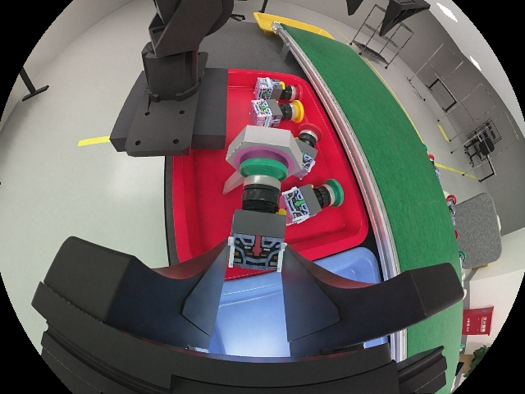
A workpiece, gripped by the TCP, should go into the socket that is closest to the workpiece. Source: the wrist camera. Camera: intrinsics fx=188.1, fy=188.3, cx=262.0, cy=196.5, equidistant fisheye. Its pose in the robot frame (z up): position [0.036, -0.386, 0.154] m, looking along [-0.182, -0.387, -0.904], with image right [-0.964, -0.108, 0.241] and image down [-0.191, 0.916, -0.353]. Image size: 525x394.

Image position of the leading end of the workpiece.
[264, 165]

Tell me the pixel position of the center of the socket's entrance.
[263, 164]

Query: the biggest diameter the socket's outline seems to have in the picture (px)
49 px

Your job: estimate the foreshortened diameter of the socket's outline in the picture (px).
26 px

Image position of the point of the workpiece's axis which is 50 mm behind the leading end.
[257, 227]

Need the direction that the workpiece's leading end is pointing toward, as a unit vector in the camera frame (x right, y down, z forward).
[0.10, -0.96, 0.25]

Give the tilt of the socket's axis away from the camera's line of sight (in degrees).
57°

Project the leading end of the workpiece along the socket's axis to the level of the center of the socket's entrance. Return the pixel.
[264, 162]

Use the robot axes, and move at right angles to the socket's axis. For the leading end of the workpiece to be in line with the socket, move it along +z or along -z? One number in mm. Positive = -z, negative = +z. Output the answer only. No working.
3

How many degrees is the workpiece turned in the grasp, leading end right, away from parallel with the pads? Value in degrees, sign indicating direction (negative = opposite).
1

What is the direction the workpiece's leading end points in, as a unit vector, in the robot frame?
[0.04, -0.99, 0.14]

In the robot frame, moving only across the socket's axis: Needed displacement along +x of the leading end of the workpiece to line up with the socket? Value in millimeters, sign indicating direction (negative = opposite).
0

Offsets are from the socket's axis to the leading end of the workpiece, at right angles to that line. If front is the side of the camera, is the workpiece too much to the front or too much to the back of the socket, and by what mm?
Too much to the front, 3 mm.

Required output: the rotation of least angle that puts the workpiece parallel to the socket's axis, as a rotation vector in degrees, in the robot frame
[8, 0, -2]

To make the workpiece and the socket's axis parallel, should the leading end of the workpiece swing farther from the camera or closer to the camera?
Farther

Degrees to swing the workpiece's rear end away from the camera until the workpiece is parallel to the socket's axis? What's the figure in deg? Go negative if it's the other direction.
-8
